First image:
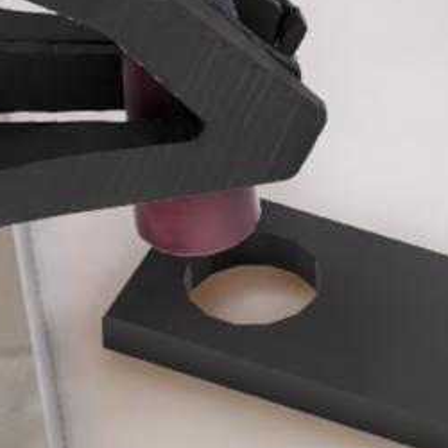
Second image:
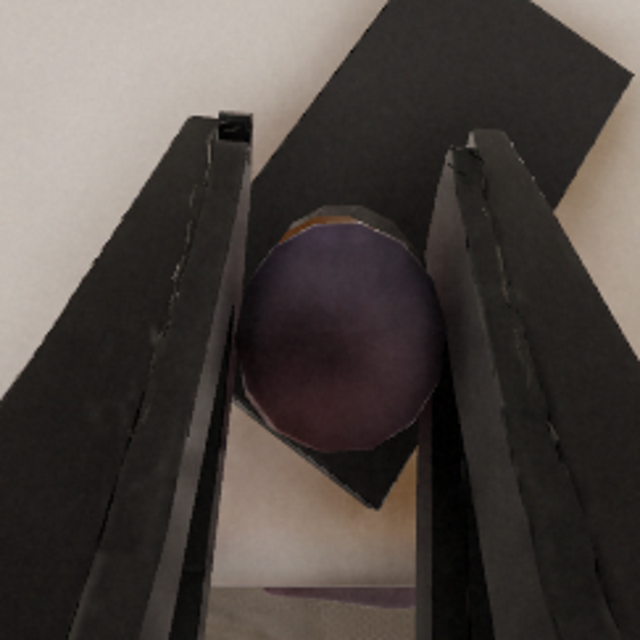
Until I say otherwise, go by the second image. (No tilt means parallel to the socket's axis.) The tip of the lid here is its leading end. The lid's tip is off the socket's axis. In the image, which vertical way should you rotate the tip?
Down
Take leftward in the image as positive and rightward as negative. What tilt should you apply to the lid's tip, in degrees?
8°
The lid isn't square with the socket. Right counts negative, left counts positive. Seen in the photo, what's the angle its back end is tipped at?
8°
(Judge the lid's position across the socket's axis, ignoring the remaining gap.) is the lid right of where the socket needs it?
no
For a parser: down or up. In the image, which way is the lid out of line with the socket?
down
